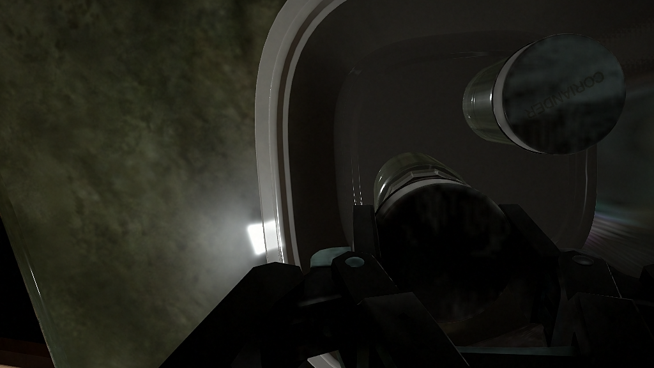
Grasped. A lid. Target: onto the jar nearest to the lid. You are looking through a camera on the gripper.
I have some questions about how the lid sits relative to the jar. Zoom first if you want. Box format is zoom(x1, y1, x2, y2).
zoom(280, 90, 520, 330)
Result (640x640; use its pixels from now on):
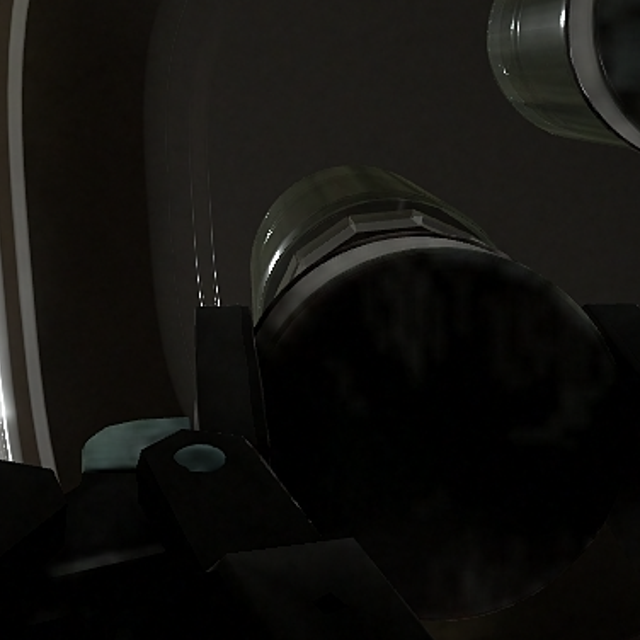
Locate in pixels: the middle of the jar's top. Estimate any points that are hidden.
[398, 345]
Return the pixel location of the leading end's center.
[413, 411]
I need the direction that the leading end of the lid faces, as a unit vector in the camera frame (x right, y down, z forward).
[0.03, -0.10, 0.99]
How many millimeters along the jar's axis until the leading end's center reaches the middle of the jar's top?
Can't tell exactly when looking along the axis: about 12 to 33 mm. A look from the side would settle it.
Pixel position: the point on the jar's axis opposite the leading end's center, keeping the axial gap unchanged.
[426, 392]
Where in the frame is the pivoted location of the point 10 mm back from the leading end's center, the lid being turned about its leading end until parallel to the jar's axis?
[424, 432]
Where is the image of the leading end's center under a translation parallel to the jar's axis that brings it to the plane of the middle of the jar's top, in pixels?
[387, 361]
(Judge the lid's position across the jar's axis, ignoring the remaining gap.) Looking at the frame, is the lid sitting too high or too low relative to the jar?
Too low
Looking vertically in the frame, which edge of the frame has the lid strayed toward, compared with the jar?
The bottom edge
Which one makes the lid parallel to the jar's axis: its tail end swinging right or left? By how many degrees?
Left, 3°
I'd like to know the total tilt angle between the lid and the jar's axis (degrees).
4°
